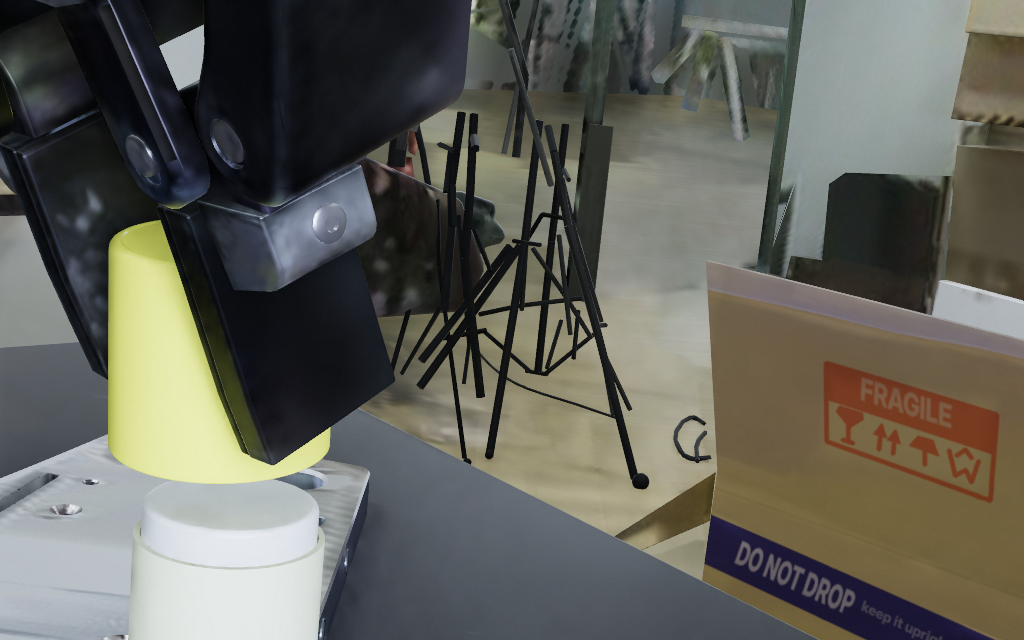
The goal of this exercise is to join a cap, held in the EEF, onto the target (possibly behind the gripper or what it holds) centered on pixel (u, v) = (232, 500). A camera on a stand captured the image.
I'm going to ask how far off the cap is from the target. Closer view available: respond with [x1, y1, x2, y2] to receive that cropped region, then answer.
[50, 280, 400, 630]
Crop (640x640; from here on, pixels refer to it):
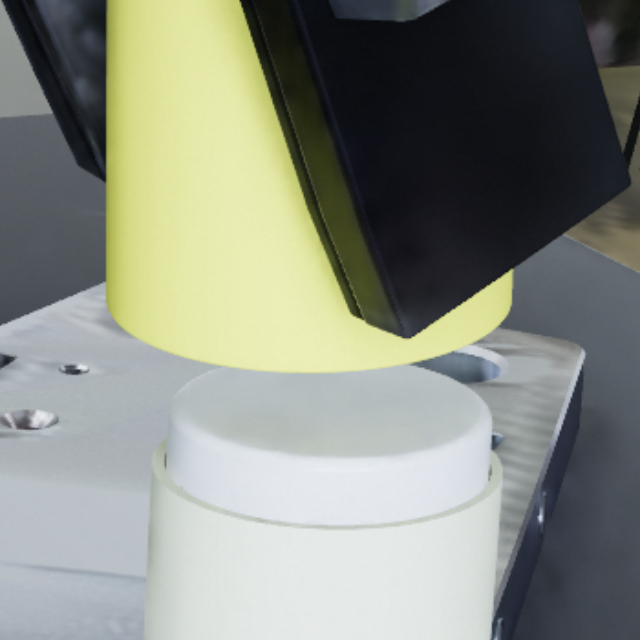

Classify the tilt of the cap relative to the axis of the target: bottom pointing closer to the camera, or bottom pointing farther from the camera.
farther

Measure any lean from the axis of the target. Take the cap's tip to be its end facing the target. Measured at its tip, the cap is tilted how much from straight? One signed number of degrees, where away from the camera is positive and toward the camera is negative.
+3°

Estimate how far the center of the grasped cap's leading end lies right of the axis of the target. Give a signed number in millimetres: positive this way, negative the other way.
-2.1

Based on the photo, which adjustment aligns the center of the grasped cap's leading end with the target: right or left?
right

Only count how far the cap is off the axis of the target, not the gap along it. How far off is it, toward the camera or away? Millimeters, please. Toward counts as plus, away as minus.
+2.2 mm

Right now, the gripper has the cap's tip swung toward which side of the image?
Right

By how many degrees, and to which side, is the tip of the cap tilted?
2° to the right

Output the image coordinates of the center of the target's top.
(332, 403)

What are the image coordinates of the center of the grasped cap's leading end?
(311, 297)

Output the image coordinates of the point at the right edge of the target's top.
(494, 409)

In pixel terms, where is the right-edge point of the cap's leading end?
(511, 299)

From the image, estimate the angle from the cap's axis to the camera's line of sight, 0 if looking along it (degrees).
69 degrees

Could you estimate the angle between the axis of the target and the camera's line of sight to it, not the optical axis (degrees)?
70 degrees

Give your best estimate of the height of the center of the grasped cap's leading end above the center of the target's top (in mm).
9.2 mm

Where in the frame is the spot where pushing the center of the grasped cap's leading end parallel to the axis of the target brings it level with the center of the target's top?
(304, 412)
